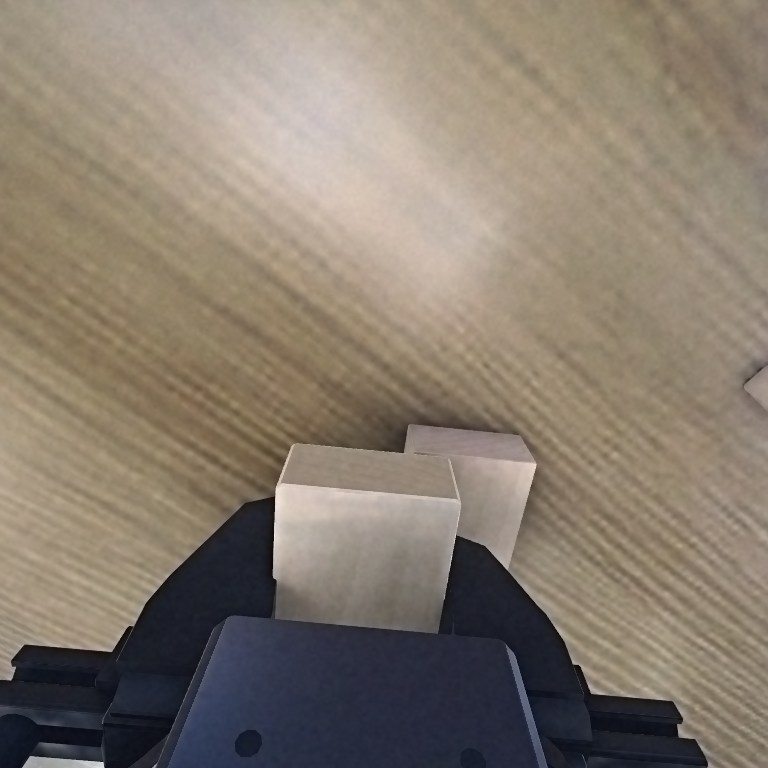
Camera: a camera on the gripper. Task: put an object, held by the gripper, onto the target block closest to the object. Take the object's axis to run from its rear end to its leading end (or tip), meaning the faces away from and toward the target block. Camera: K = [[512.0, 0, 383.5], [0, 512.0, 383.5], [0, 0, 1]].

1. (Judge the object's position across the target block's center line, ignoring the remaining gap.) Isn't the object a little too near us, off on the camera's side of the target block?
Yes

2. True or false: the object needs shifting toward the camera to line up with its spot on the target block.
False

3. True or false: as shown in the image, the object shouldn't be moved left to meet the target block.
True

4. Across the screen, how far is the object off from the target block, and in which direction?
22 mm to the left

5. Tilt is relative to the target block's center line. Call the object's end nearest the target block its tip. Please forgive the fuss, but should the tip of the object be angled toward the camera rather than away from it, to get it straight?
Yes

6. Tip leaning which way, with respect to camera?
Away from the camera.

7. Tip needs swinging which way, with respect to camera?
Toward the camera.
